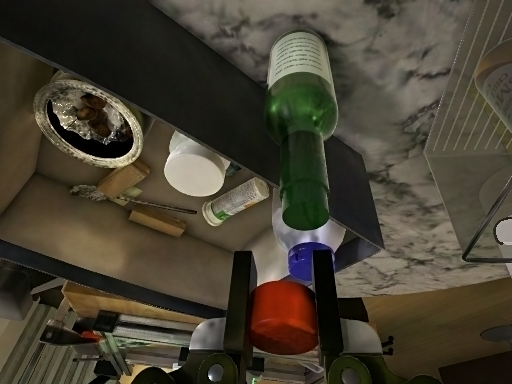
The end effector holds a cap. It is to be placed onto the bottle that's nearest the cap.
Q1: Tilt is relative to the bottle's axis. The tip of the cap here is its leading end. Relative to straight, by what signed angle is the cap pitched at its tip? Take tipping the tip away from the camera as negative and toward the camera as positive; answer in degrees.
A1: -8°
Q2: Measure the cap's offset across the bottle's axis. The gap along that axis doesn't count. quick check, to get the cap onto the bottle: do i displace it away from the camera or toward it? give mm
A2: away from the camera, 5 mm
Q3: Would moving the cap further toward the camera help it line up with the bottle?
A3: No
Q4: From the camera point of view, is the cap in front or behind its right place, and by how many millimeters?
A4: In front, 5 mm
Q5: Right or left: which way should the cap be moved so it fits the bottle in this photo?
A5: right
